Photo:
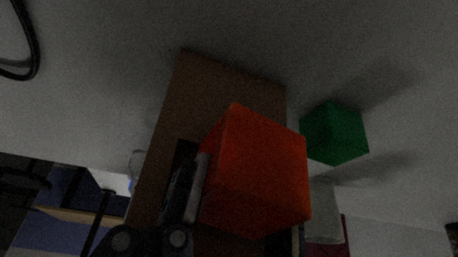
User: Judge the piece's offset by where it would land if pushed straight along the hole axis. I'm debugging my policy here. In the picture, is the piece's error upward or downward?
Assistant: Downward

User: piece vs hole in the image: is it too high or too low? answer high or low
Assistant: low

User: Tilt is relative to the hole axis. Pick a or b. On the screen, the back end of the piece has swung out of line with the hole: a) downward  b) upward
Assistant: b

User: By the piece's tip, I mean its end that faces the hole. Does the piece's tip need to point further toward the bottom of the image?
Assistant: No

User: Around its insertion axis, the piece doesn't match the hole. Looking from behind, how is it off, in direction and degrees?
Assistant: Clockwise by 6°

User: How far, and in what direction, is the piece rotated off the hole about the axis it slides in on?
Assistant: 6 degrees clockwise

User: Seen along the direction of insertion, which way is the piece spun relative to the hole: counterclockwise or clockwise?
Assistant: It's spun clockwise.

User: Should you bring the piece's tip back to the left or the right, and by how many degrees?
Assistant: The right, 6°

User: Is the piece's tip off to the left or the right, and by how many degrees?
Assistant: The left, 6°

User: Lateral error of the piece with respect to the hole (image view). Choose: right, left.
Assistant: Right
